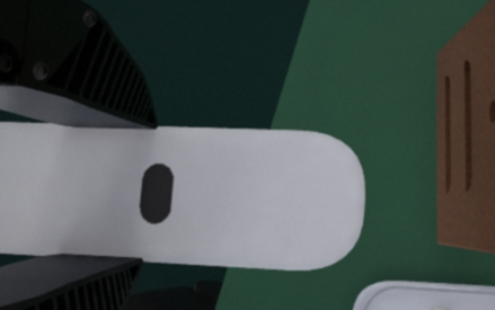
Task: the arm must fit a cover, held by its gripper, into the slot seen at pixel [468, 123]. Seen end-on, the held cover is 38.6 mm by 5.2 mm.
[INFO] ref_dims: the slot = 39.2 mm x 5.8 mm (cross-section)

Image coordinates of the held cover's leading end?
[363, 202]
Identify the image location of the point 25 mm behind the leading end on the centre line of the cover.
[275, 198]
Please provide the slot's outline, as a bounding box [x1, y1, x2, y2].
[464, 60, 471, 191]
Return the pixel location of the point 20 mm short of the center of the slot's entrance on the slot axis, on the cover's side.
[401, 120]
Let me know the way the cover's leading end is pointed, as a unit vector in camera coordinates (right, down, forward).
[0.99, 0.02, -0.13]
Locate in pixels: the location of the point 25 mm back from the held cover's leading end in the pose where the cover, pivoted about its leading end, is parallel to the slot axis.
[272, 199]
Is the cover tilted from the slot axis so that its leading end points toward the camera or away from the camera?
toward
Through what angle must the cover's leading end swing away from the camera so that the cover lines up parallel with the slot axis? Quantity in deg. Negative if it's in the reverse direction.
15
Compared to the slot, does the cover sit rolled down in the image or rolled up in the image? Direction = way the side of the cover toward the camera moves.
down
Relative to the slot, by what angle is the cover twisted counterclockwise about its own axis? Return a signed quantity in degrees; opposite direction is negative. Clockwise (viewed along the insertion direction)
-3
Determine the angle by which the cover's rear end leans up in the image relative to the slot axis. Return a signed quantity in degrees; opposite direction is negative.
0
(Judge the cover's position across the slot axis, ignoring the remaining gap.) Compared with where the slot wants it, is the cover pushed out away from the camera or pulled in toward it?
Pulled in
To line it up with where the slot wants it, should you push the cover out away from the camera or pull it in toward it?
Push out
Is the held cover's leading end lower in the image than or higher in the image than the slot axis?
lower
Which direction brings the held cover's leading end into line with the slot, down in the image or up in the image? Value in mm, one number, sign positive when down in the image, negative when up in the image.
-23.5
